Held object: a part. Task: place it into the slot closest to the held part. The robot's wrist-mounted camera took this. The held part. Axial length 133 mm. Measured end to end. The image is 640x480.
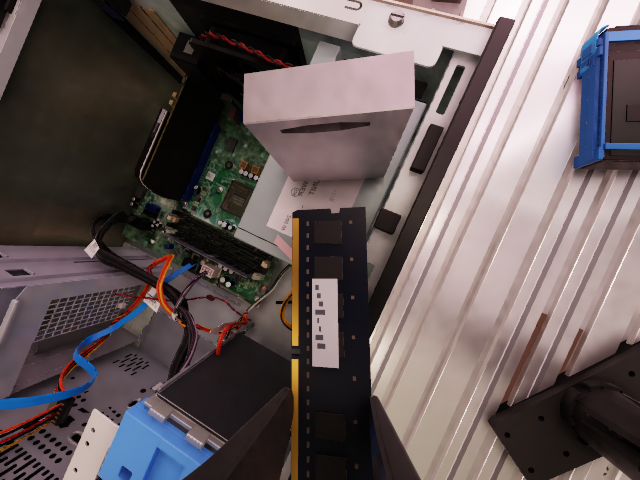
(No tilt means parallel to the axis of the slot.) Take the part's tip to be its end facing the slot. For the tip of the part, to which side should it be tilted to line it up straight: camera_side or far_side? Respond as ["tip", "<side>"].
["tip", "camera_side"]
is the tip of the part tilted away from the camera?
yes
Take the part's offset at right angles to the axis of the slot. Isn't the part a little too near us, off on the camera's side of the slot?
No
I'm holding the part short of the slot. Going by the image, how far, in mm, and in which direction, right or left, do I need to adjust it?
1.7 mm, left
